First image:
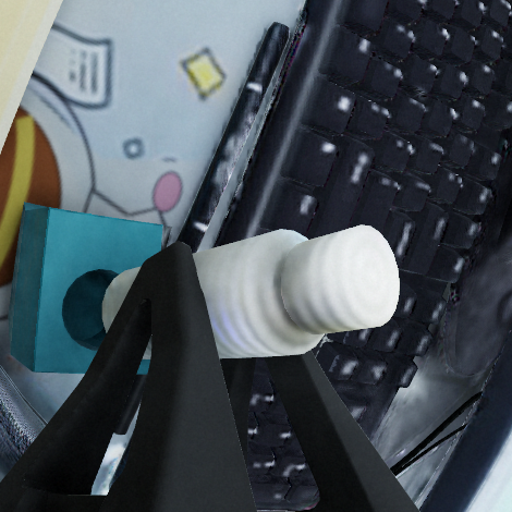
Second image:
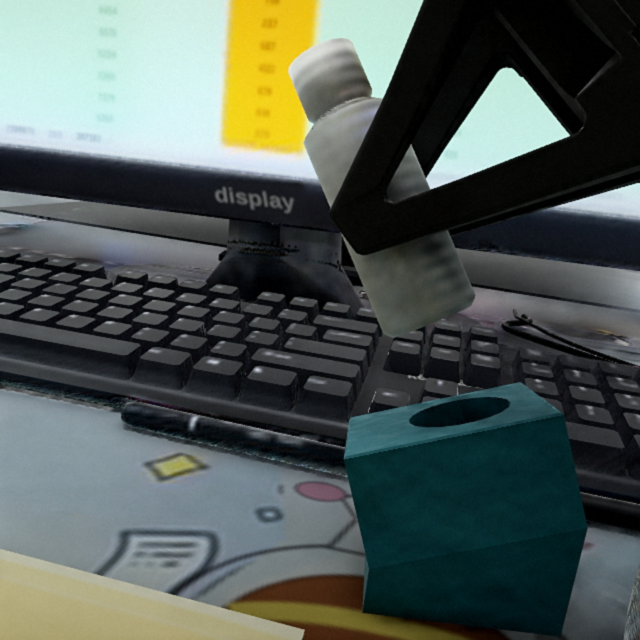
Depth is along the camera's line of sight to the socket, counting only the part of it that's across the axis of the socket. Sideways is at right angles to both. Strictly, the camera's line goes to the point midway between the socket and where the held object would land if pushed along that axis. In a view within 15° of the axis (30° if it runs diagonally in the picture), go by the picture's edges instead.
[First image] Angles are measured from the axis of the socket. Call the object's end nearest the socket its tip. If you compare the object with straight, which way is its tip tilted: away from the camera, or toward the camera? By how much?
Toward the camera, 2 degrees

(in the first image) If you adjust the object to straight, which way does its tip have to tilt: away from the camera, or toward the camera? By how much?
Away from the camera, 2 degrees

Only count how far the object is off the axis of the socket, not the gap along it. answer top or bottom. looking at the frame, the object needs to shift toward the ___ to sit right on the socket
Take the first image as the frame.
bottom

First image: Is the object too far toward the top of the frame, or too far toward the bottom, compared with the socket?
Too far toward the top

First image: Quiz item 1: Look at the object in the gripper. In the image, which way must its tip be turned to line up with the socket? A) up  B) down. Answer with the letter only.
A
